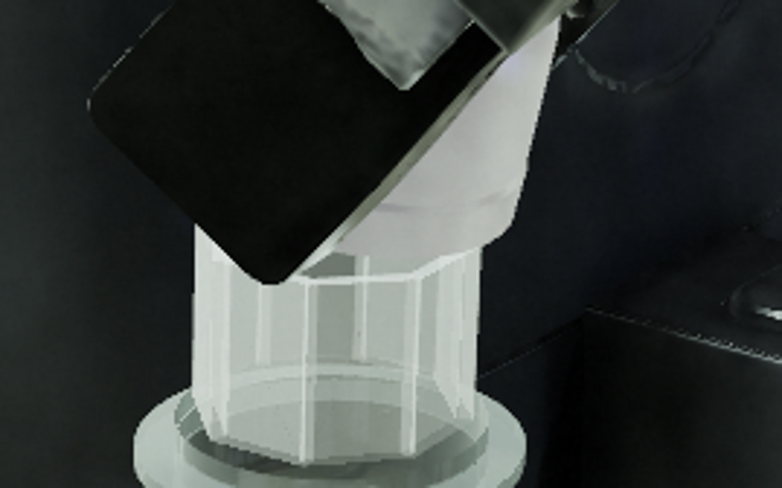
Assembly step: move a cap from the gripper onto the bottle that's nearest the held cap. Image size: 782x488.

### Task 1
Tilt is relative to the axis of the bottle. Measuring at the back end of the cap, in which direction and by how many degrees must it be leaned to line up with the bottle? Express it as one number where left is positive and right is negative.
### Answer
+11°
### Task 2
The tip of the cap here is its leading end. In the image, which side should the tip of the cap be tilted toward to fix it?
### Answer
Right
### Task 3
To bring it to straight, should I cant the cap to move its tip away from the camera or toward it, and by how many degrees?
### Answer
Tip toward the camera, 5°
